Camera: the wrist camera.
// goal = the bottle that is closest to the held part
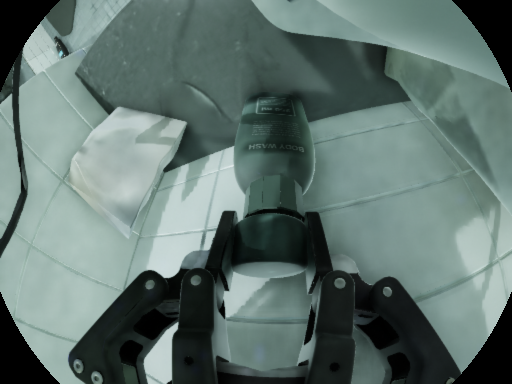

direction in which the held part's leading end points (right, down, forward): [0.06, -0.79, 0.62]
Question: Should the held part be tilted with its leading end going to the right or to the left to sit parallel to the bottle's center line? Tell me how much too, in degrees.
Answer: 0.4 degrees left
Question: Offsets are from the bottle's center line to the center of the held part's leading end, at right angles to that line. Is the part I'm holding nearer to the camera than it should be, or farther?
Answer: It's farther than it should be.
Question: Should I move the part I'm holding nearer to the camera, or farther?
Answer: I should move it nearer.
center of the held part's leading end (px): (270, 228)
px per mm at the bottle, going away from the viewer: 0.9
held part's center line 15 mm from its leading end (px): (270, 255)
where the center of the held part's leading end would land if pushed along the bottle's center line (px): (270, 225)
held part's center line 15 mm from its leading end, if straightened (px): (270, 255)
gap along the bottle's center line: 1.9 mm
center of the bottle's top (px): (273, 223)
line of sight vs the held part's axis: 62.9 degrees
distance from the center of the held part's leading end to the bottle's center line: 2.8 mm
